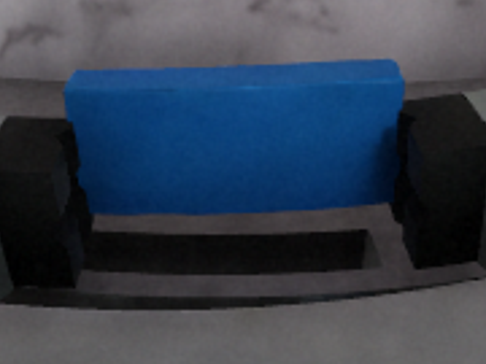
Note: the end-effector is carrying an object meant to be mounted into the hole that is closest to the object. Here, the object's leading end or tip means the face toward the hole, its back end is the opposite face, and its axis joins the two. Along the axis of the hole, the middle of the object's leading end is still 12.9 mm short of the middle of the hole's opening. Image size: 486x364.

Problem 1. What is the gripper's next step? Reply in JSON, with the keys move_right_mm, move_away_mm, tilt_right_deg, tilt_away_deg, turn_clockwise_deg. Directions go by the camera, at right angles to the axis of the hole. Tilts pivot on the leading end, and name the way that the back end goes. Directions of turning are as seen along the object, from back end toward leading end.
{"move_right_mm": -2.2, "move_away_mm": 3.5, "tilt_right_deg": 4, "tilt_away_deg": 1, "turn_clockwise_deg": -2}

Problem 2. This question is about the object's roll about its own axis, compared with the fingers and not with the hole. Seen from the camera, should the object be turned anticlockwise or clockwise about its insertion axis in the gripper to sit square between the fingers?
Anticlockwise

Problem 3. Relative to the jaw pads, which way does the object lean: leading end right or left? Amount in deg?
0°
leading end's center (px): (240, 200)
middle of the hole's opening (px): (224, 253)
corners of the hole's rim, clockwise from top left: (77, 229), (369, 228), (383, 267), (66, 269)
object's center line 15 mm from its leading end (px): (234, 108)
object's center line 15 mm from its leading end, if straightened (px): (242, 107)
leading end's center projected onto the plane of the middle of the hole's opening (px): (239, 268)
